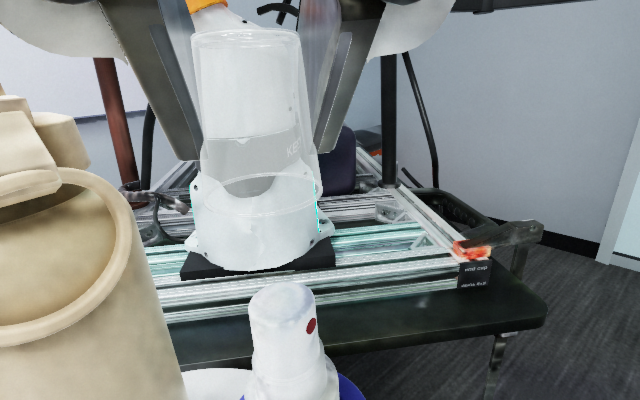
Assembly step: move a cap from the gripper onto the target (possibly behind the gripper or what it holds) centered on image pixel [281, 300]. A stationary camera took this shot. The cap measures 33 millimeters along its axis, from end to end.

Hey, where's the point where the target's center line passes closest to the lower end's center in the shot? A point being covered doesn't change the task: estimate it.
(269,195)
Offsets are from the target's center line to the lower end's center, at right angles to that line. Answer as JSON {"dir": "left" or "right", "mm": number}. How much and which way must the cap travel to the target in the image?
{"dir": "right", "mm": 1}
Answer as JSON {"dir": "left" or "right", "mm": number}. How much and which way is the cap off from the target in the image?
{"dir": "left", "mm": 1}
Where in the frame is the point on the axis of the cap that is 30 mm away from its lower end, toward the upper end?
(248,52)
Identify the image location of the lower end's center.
(264,193)
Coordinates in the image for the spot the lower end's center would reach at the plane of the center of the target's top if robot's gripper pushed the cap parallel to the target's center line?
(277,296)
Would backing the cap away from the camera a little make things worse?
Yes
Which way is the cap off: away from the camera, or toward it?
away
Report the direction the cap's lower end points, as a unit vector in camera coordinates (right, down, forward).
[0.04, 0.92, 0.38]
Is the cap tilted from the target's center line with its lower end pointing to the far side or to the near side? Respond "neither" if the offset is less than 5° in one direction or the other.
neither
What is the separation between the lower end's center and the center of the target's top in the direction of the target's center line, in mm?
30 mm
